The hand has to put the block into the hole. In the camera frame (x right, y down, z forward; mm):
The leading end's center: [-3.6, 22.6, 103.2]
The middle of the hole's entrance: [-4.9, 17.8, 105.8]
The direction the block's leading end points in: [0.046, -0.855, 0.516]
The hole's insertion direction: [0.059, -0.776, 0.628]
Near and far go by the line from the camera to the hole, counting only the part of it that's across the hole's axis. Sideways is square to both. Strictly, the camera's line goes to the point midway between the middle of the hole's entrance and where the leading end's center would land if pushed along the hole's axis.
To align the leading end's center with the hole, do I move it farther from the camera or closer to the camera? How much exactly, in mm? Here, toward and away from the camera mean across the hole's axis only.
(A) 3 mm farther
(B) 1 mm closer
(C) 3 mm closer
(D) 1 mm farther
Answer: B
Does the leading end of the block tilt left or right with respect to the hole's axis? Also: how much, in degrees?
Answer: left, 1°
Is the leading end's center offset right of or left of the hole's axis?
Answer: right
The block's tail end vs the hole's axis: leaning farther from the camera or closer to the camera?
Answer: farther
